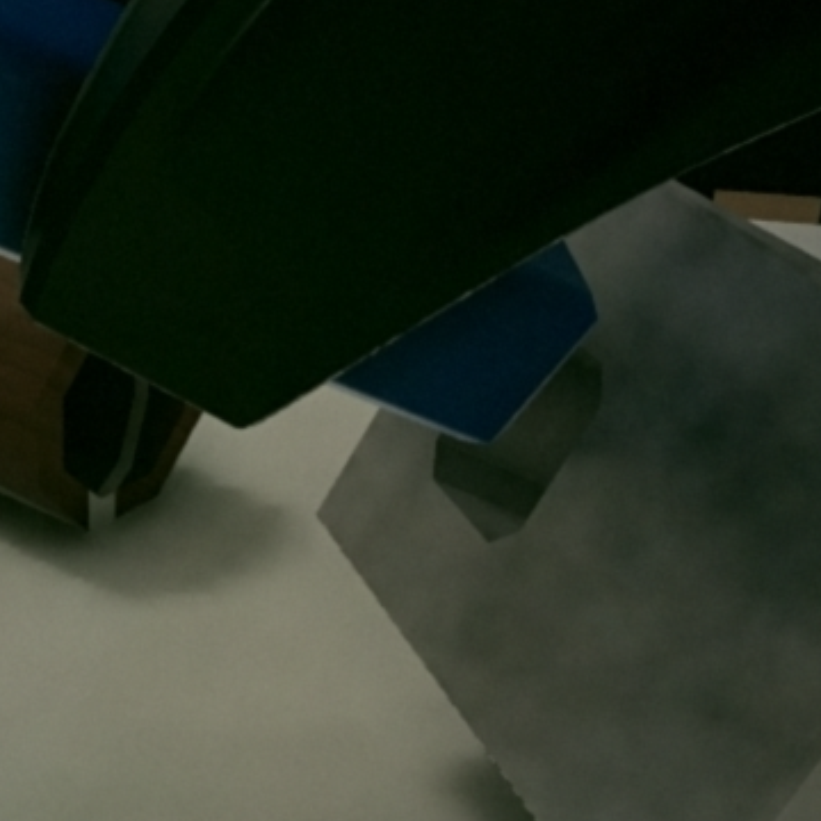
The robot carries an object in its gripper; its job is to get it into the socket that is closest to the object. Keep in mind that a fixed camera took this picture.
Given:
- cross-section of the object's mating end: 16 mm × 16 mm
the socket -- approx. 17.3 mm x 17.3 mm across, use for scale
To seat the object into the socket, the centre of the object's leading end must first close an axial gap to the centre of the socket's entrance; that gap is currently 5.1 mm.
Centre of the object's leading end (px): (529, 336)
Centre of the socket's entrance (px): (513, 424)
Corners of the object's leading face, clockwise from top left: (558, 220), (613, 323), (500, 453), (455, 347)
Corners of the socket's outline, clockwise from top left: (523, 297), (619, 377), (502, 558), (420, 465)
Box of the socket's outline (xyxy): [420, 297, 619, 558]
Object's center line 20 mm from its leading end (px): (326, 246)
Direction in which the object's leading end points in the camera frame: [0.86, 0.30, 0.41]
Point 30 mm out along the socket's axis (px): (216, 292)
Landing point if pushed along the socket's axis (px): (577, 358)
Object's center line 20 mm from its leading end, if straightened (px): (328, 241)
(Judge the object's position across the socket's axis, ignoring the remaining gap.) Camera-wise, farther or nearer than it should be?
Nearer
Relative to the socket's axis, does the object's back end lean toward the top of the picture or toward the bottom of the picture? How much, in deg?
1° down
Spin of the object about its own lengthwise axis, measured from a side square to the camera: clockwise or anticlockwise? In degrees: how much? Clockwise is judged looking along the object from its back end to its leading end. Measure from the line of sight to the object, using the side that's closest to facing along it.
25° clockwise
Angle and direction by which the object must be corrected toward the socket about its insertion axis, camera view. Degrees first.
16° counterclockwise
